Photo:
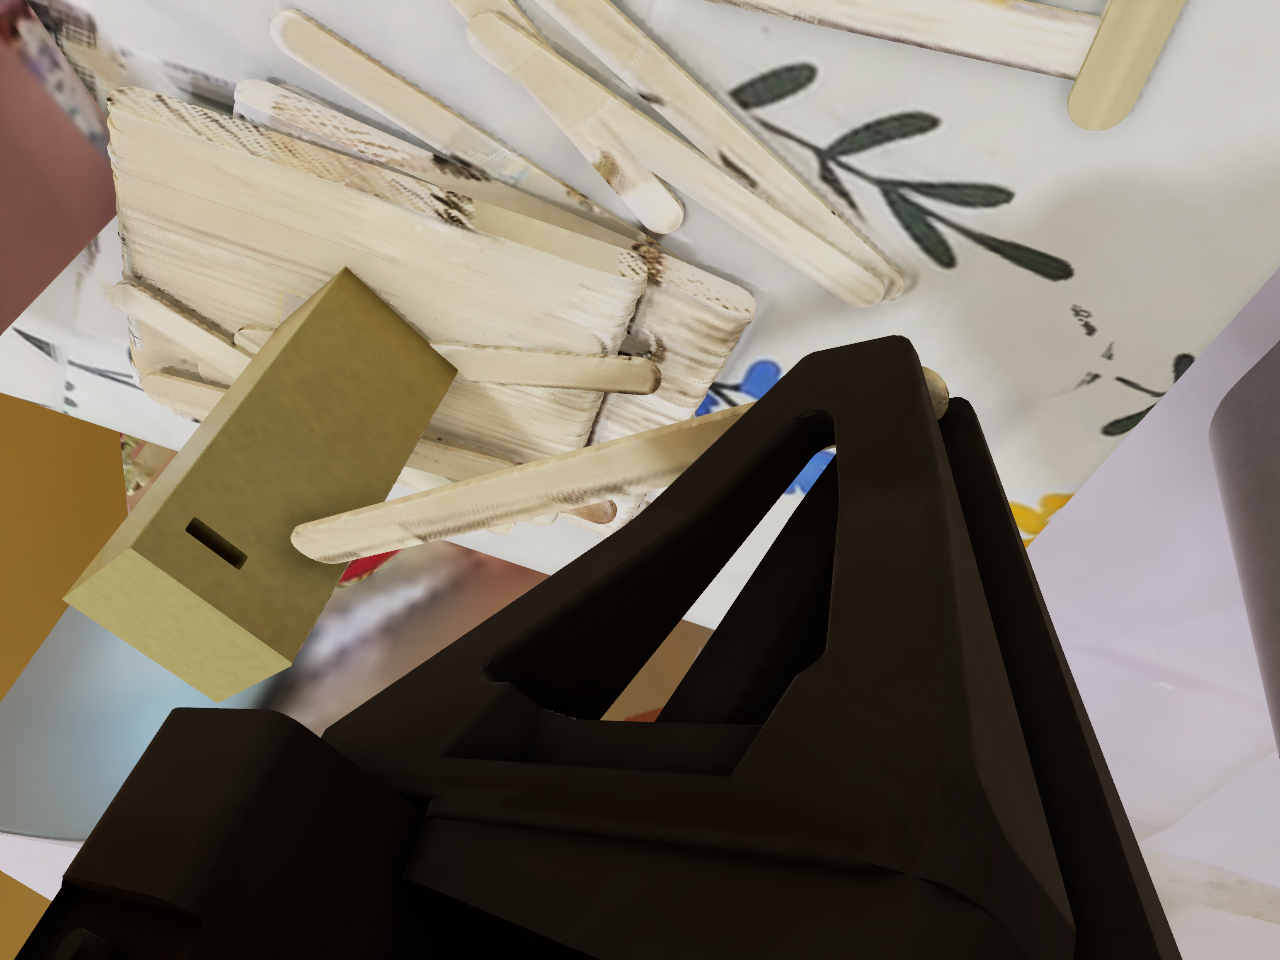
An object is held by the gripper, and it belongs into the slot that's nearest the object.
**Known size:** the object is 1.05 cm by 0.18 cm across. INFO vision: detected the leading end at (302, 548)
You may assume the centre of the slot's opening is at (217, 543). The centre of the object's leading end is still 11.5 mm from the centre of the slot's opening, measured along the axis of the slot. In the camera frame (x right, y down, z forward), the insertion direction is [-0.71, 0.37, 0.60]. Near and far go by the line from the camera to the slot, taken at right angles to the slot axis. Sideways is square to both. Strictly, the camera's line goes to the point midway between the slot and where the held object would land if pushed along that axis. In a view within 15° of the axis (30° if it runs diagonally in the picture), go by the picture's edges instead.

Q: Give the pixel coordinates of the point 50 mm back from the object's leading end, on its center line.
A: (504, 497)
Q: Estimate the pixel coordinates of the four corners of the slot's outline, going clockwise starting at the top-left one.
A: (194, 516), (248, 556), (239, 570), (184, 530)
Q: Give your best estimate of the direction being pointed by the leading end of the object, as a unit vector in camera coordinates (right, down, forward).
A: [-0.81, 0.20, 0.55]
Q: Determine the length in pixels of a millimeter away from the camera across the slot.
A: 4.8
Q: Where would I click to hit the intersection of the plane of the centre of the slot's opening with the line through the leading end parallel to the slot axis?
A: (270, 568)
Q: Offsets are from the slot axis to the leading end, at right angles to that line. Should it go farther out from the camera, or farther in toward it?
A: Farther in toward the camera, 6.1 mm.
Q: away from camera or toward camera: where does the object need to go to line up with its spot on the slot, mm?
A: toward camera, 6.1 mm
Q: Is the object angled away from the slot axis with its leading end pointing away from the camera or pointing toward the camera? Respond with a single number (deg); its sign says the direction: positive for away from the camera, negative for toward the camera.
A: 0
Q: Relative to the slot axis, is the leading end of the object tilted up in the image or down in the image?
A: Up
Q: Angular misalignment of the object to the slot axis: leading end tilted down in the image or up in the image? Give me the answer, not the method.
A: Up
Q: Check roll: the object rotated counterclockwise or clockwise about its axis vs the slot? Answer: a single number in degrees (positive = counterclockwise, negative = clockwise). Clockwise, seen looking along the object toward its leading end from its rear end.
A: 8
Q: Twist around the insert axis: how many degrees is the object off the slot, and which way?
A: 8°, counterclockwise
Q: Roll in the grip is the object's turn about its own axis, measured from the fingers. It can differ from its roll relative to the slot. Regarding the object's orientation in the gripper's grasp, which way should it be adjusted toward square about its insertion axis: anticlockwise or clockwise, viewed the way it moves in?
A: Clockwise
